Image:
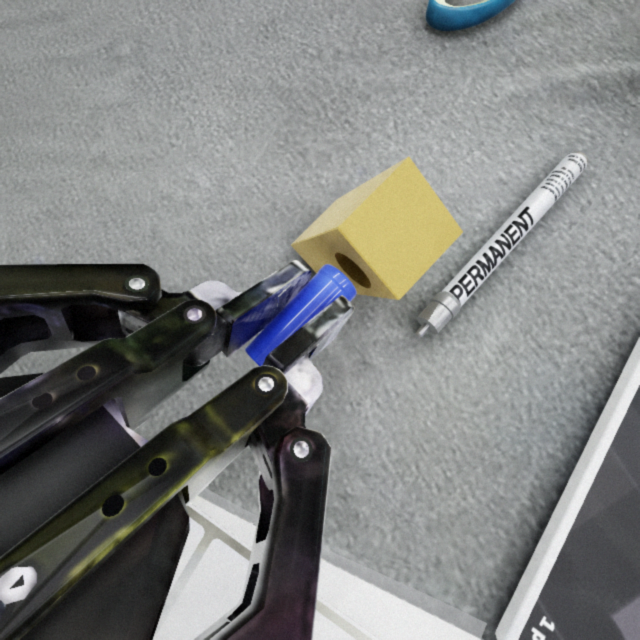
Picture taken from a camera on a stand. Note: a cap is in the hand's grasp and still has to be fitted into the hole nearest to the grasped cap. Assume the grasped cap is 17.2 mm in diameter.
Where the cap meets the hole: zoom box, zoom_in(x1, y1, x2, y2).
zoom_in(260, 230, 460, 430)
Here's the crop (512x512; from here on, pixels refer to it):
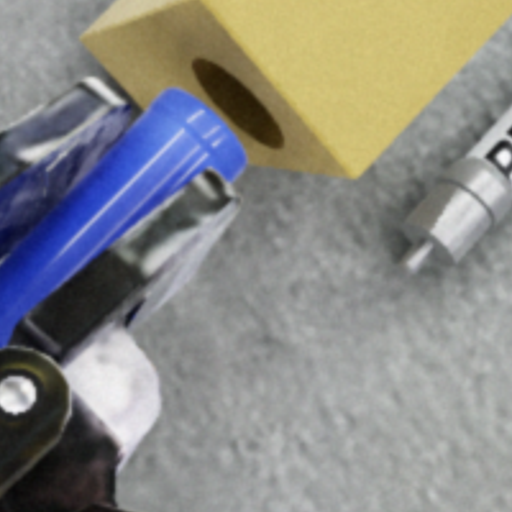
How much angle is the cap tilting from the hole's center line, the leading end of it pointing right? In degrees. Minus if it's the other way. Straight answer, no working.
0
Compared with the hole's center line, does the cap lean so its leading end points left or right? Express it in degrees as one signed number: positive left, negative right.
0
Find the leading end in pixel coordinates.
(208, 125)
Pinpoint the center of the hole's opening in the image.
(237, 104)
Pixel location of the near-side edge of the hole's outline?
(250, 91)
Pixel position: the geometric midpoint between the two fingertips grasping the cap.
(144, 183)
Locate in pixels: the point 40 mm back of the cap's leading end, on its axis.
(23, 317)
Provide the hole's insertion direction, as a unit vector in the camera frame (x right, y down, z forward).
[0.69, -0.71, 0.12]
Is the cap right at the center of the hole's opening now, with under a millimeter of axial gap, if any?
No
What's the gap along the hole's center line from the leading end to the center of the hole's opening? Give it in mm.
6.0 mm
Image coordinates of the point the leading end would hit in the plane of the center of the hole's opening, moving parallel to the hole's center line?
(235, 97)
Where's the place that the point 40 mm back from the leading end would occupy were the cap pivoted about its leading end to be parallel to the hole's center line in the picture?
(22, 315)
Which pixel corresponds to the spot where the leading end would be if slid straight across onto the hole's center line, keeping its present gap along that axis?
(211, 131)
